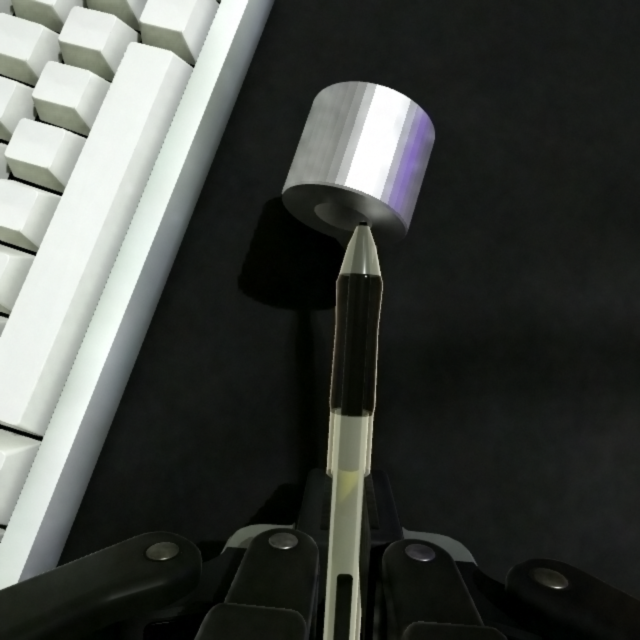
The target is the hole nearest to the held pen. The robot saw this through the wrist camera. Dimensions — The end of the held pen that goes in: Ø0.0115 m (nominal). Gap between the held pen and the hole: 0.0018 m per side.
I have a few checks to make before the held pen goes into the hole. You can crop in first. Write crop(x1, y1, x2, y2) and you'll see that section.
crop(250, 170, 450, 370)
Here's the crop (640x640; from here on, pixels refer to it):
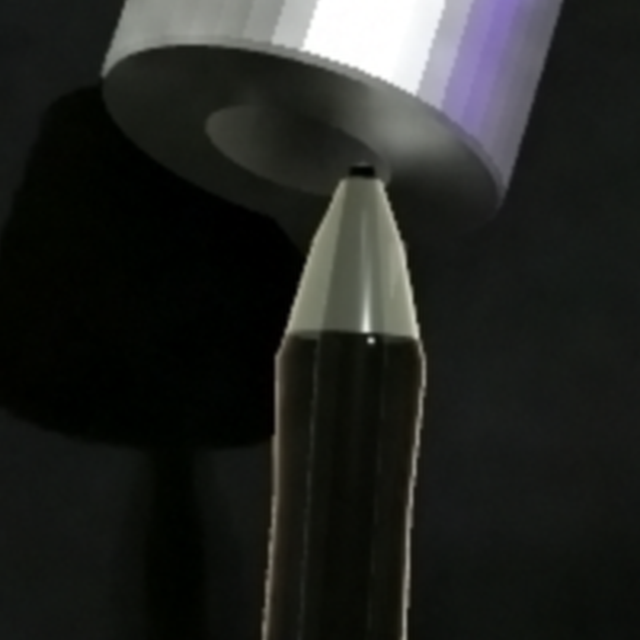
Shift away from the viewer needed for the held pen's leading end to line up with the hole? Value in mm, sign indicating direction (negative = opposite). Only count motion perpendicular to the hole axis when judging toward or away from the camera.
3.1
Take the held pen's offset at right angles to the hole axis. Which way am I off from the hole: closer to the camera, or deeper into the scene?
Closer to the camera.
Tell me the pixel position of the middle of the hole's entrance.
[297, 153]
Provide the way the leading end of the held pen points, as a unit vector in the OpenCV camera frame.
[0.06, -1.00, -0.02]
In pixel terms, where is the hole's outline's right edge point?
[389, 183]
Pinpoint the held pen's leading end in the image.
[362, 161]
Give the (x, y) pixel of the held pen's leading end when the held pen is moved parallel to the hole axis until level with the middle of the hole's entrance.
[363, 158]
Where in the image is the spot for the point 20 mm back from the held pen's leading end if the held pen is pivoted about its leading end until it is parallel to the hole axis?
[286, 404]
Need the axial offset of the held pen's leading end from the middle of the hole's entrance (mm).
0.3
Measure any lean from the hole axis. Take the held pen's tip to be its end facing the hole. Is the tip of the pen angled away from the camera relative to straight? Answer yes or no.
no
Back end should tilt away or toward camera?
toward
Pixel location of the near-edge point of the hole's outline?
[307, 116]
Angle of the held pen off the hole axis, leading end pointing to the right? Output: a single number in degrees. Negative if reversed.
-14.2
